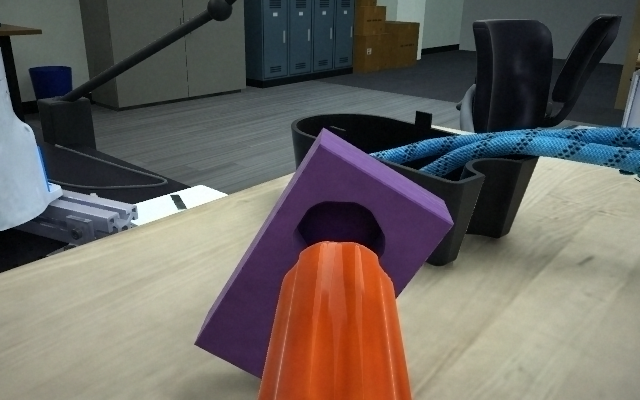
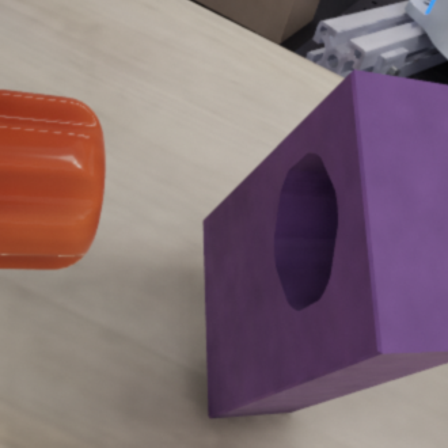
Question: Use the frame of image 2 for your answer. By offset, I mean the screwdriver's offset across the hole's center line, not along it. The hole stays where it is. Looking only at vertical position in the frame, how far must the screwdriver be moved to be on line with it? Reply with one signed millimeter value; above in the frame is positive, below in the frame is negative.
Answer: -6.3 mm
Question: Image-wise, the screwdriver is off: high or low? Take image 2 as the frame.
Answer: High
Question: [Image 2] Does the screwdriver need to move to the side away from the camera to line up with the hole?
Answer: Yes
